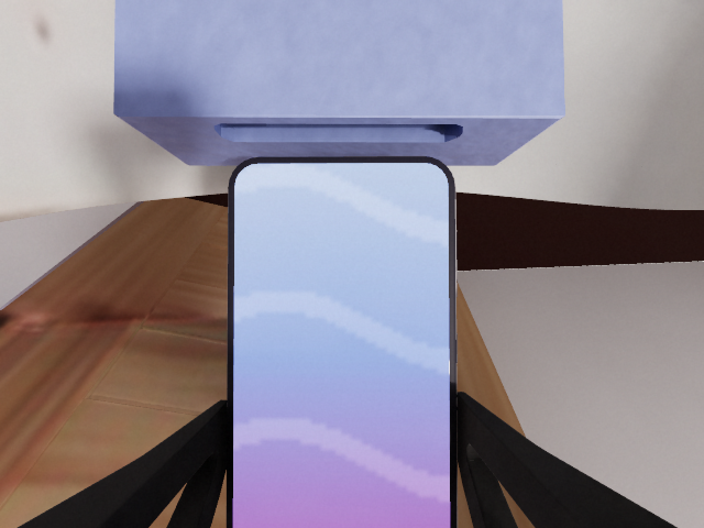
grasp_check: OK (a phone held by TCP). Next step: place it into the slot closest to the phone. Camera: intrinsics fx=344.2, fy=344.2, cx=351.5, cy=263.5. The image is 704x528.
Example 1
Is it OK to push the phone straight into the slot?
Yes. It's lined up and straight, so guide it straight in.
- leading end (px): (342, 157)
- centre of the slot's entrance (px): (340, 133)
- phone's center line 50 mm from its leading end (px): (341, 318)
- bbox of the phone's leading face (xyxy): [245, 153, 437, 161]
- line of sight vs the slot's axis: 68°
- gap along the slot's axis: 6.9 mm
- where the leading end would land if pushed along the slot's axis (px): (342, 135)
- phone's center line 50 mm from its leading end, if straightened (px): (343, 318)
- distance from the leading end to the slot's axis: 1.6 mm
